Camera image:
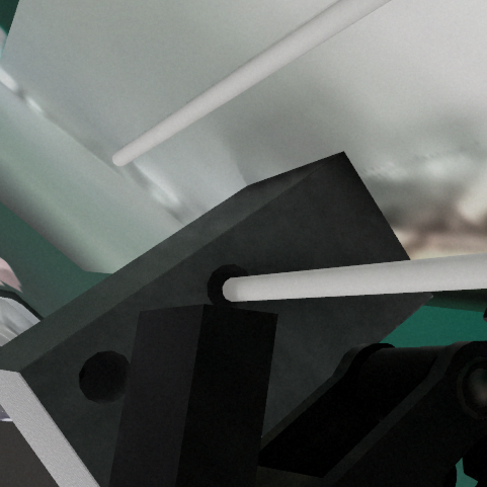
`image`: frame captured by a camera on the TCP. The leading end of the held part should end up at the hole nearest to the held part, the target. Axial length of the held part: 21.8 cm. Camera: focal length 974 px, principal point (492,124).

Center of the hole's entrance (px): (230,287)
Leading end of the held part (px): (232,289)
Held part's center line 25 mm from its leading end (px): (289,285)
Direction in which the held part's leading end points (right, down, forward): [-0.61, 0.16, 0.78]
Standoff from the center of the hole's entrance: 1.6 mm
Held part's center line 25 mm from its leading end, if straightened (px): (282,283)
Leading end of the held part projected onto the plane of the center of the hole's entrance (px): (229,289)
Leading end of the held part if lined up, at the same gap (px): (233,287)
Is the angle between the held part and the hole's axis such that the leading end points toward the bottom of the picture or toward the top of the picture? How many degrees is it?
1 degree up
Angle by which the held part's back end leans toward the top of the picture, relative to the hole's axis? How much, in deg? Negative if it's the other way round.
-1
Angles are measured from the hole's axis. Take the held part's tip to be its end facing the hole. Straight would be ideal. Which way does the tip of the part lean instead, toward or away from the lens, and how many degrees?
Toward the lens, 3°
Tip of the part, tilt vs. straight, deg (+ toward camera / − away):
3°
